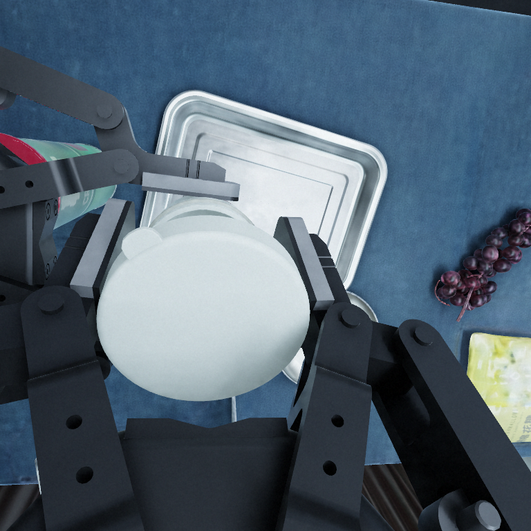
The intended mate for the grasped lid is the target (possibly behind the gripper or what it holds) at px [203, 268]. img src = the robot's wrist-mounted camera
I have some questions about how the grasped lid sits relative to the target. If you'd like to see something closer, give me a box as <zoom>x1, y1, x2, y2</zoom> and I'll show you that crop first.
<zoom>50, 120, 340, 410</zoom>
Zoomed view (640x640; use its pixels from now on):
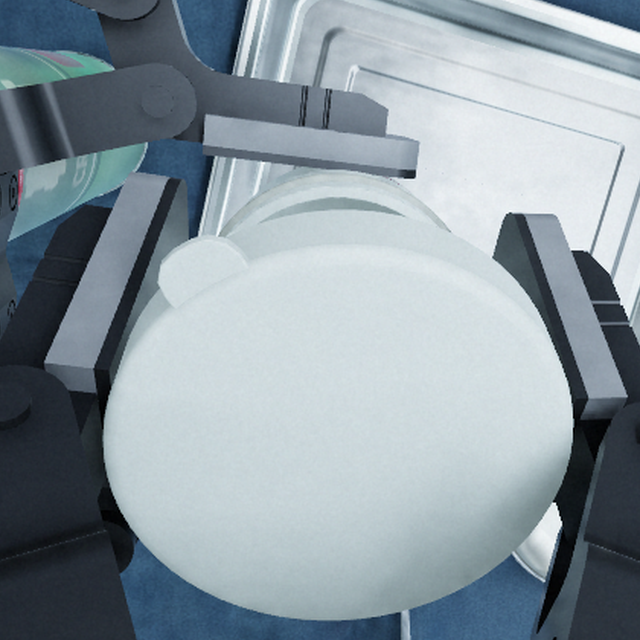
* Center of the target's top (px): (339, 327)
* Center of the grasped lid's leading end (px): (345, 407)
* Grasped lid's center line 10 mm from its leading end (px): (348, 458)
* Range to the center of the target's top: 14.8 cm
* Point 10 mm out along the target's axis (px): (340, 345)
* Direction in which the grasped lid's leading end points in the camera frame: [-0.15, -0.50, 0.85]
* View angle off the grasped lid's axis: 36°
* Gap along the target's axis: 36.0 mm
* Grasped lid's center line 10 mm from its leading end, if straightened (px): (347, 438)
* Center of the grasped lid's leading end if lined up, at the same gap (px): (344, 403)
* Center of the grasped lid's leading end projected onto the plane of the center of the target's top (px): (341, 330)

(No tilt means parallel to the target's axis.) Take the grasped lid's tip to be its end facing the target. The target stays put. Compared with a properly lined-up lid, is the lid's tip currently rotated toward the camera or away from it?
The tip is rotated 16° toward the camera.

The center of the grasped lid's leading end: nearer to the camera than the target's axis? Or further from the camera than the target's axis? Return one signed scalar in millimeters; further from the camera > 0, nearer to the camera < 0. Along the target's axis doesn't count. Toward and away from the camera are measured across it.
0.5

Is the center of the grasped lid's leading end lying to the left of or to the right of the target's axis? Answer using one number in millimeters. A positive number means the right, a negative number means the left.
0.2

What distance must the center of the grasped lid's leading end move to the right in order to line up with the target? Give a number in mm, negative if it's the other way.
-0.2
